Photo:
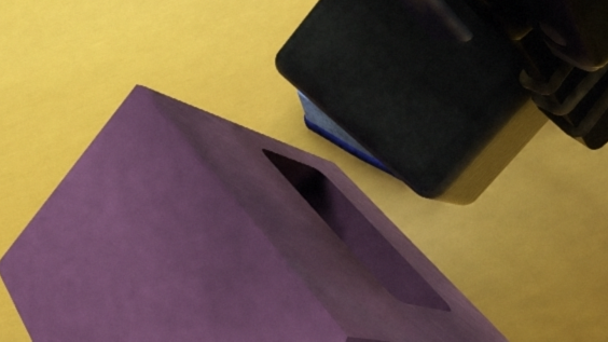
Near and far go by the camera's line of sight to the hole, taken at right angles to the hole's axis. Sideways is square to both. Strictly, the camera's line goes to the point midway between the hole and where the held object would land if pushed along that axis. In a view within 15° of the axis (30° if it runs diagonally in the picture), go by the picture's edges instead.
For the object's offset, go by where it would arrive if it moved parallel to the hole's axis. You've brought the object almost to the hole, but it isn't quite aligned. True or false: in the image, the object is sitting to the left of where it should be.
True
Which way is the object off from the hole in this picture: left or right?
left
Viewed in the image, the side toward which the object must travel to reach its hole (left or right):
Right
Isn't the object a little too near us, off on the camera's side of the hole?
Yes
